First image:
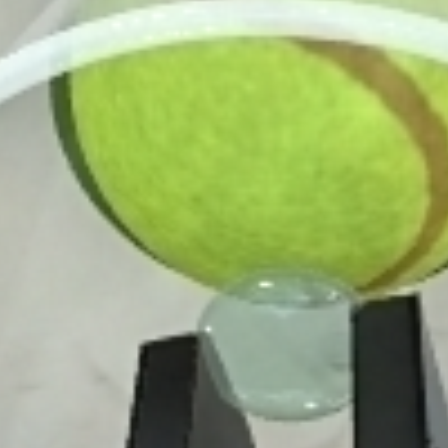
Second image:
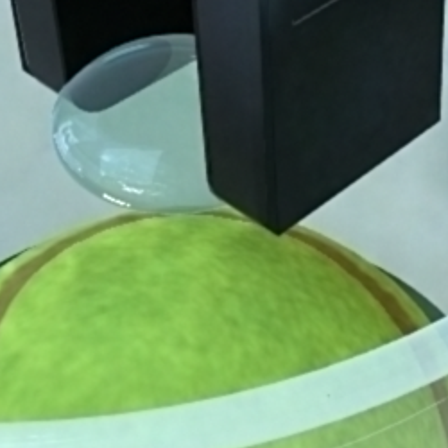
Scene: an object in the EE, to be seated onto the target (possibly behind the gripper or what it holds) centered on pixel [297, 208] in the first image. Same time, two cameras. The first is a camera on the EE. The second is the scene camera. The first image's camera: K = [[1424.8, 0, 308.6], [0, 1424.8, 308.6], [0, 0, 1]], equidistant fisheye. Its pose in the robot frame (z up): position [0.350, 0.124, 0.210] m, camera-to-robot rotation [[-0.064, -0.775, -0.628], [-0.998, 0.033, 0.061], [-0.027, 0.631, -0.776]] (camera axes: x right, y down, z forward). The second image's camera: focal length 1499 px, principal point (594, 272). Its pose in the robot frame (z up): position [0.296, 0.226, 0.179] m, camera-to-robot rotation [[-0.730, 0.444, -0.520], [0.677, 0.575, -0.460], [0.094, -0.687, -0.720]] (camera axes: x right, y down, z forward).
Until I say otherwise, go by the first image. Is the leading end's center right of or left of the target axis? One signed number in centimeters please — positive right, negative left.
-0.01
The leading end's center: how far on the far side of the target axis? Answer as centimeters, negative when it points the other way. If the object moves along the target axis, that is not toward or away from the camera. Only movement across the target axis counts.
0.39
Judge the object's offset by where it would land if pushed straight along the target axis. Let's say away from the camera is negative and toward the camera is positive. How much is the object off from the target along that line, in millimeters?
-3.9 mm
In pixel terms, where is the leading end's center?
(289, 329)
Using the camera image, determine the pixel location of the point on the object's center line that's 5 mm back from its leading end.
(288, 359)
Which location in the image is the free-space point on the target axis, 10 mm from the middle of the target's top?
(294, 259)
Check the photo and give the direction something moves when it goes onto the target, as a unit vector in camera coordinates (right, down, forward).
[0.03, -0.63, 0.78]
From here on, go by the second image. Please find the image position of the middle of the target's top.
(161, 301)
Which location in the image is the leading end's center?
(180, 148)
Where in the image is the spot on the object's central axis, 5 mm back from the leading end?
(175, 103)
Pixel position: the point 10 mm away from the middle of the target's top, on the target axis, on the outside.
(148, 226)
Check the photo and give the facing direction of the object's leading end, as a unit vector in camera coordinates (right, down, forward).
[-0.11, 0.70, 0.70]
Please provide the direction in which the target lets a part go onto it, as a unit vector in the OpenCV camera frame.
[-0.09, 0.69, 0.72]
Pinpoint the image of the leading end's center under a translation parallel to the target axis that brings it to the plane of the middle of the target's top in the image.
(200, 287)
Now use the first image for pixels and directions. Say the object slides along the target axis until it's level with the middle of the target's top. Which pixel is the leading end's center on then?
(295, 235)
